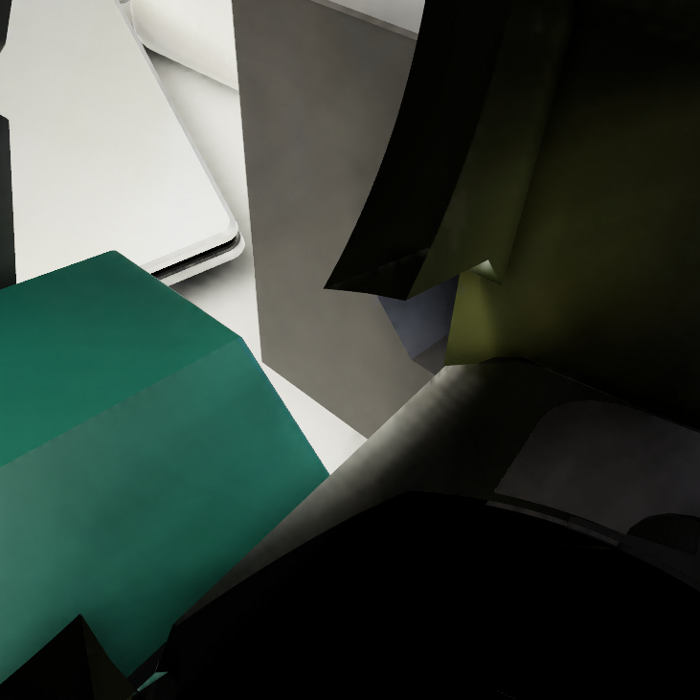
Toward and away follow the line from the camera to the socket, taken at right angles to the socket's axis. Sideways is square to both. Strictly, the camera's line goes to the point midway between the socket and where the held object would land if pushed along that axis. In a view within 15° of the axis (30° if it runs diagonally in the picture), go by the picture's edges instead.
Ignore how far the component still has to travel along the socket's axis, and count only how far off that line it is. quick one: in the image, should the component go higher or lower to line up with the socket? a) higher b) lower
b

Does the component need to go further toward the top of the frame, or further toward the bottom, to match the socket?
Further toward the bottom

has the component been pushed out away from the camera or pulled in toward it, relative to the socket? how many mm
pulled in toward the camera, 7.8 mm

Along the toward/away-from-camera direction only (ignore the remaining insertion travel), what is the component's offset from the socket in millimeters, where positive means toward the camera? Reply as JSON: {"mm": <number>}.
{"mm": 7.8}

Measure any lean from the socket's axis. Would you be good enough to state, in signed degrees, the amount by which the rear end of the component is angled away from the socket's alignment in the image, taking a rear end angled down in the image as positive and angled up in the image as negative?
+2°
